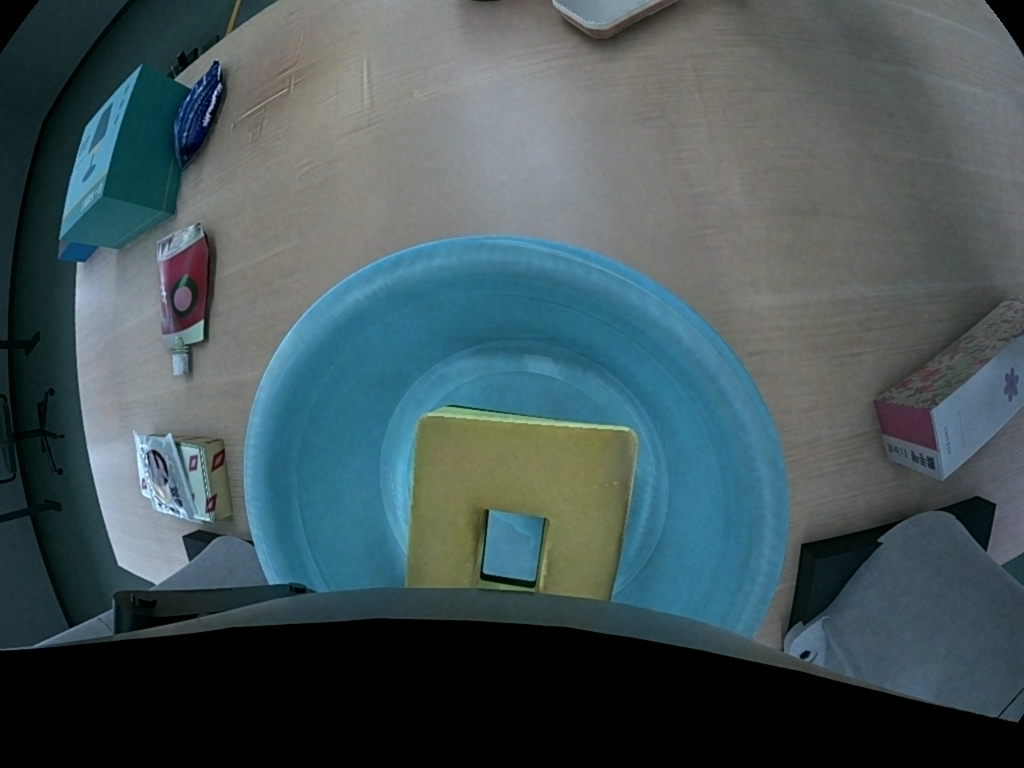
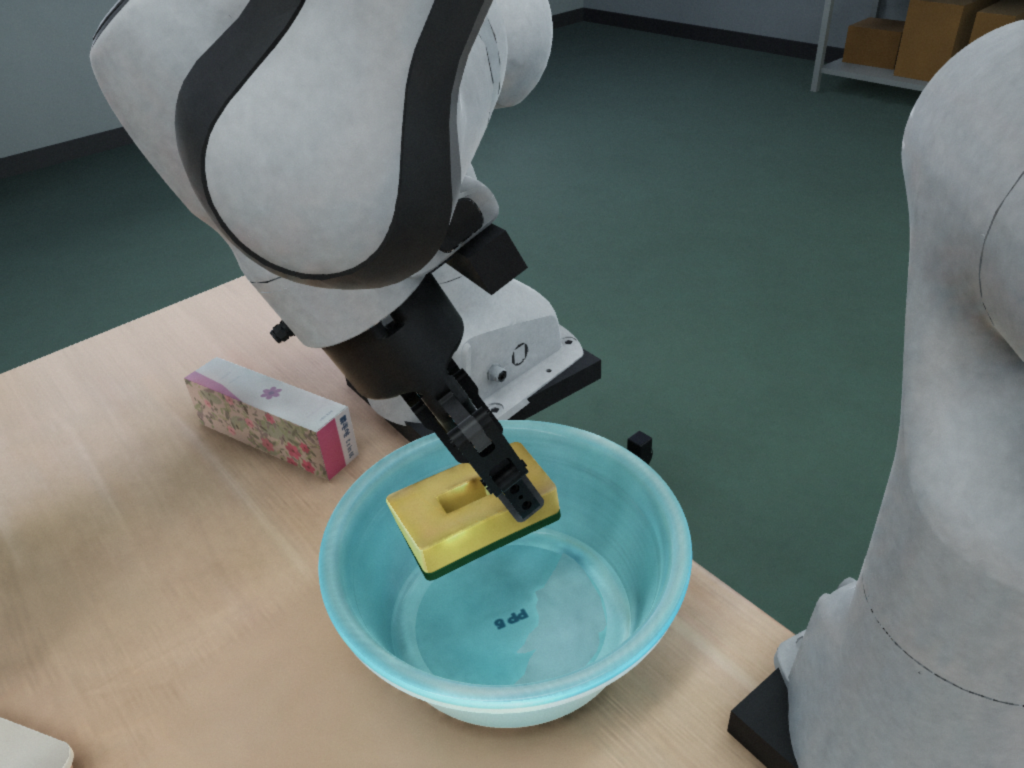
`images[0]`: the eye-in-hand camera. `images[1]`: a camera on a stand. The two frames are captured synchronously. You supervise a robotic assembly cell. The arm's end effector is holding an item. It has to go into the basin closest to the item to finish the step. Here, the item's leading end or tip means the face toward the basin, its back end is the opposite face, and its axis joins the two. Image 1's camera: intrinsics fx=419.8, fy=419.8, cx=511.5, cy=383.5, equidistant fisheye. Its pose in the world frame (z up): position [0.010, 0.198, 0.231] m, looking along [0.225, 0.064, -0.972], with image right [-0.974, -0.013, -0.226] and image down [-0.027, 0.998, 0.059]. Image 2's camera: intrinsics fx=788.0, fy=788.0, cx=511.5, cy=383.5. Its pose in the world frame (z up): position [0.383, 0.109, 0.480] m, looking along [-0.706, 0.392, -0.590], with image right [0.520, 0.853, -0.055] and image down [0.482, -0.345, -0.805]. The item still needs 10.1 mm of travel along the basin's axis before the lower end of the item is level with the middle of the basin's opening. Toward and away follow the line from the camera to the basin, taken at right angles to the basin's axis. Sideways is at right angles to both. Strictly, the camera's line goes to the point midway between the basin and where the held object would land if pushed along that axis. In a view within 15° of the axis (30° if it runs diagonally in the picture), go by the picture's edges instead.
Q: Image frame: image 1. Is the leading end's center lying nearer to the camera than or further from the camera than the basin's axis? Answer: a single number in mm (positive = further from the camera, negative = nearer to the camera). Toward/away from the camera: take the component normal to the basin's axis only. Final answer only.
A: -16.5

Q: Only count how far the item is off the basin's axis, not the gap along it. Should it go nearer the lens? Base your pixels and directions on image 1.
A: No

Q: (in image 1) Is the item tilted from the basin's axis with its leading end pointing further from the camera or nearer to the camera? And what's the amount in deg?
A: Further, 8 degrees

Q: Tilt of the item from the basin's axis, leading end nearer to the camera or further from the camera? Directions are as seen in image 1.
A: Further

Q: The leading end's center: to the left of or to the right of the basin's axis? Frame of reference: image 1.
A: Right

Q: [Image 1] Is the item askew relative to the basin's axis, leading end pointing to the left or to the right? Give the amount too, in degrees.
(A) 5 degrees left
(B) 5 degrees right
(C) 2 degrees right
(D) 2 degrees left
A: A

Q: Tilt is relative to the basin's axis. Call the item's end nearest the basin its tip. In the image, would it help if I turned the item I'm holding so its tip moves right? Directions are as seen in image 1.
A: Yes
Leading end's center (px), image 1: [513, 545]
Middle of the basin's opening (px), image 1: [475, 548]
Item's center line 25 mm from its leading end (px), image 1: [507, 573]
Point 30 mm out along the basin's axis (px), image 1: [448, 583]
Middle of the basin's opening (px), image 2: [504, 544]
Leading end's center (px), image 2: [478, 522]
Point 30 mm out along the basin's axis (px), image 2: [502, 512]
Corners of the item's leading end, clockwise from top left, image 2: [397, 526], [522, 470], [564, 518], [428, 583]
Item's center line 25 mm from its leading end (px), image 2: [470, 494]
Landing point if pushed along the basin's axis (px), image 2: [480, 533]
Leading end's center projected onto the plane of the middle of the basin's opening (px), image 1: [519, 534]
